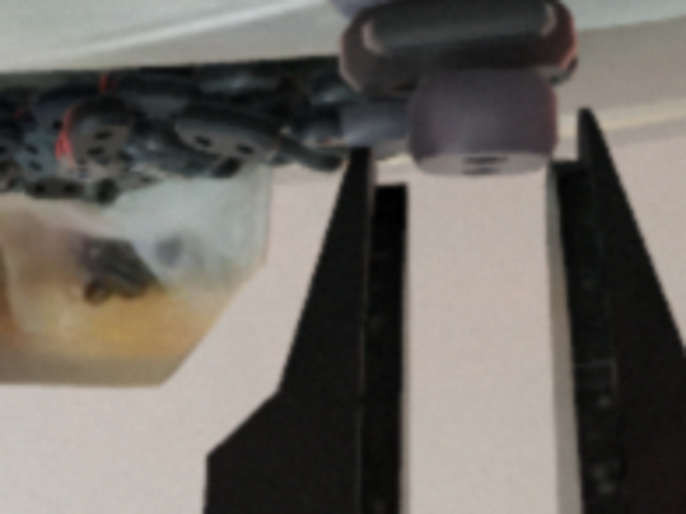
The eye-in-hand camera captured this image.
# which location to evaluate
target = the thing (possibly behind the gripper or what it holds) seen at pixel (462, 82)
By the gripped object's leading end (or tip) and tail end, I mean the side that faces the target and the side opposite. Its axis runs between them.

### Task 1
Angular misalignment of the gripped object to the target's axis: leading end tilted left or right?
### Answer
right
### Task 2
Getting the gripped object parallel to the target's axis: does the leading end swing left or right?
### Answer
left
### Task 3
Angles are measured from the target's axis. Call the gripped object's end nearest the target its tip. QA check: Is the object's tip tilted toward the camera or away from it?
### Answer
The tip is tilted 2° away from the camera.
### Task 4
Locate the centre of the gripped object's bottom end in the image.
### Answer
(481, 90)
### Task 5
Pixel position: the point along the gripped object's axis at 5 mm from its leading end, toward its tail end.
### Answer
(482, 142)
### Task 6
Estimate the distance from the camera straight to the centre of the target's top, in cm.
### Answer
9.4 cm
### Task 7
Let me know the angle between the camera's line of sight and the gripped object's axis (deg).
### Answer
79°
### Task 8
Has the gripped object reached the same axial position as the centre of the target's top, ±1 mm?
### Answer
yes
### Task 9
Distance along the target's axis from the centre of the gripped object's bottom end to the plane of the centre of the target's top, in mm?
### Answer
1 mm
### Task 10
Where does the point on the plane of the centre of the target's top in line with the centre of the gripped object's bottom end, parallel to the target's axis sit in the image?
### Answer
(480, 80)
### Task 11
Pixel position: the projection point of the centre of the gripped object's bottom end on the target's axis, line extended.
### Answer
(463, 92)
